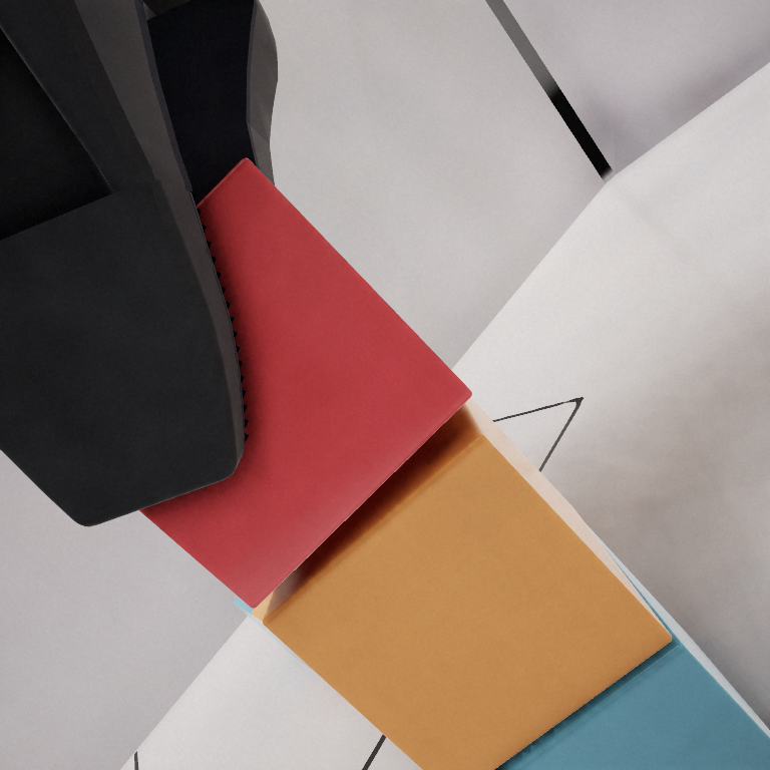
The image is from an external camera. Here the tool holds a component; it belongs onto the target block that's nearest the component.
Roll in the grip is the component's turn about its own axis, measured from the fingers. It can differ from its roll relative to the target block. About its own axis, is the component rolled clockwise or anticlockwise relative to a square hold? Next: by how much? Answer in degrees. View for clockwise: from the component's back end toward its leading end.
8° anticlockwise
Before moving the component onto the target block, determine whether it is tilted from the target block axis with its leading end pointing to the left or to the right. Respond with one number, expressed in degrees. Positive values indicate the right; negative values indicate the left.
1
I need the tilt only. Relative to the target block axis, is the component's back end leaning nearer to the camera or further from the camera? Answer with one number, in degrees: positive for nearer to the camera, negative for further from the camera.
-1
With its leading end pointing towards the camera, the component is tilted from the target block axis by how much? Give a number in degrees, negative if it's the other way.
1
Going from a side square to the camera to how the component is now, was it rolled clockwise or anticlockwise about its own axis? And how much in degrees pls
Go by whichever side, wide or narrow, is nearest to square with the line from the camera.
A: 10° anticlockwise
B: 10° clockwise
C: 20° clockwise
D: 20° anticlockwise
B
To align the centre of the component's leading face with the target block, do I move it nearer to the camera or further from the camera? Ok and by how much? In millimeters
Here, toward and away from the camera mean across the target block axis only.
0.2 mm further
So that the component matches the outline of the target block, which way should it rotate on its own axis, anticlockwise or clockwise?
Clockwise
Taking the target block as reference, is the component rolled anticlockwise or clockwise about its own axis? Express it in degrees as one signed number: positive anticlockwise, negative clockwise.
8
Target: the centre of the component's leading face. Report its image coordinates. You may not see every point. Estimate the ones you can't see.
[358, 463]
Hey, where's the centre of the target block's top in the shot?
[370, 474]
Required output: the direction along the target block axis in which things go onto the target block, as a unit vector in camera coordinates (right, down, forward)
[0.68, 0.72, 0.15]
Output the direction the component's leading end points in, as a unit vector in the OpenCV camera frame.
[0.70, 0.70, 0.14]
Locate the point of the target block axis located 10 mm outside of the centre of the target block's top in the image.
[329, 432]
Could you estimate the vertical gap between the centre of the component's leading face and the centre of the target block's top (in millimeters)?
2.9
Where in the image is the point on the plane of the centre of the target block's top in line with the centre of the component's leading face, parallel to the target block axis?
[370, 475]
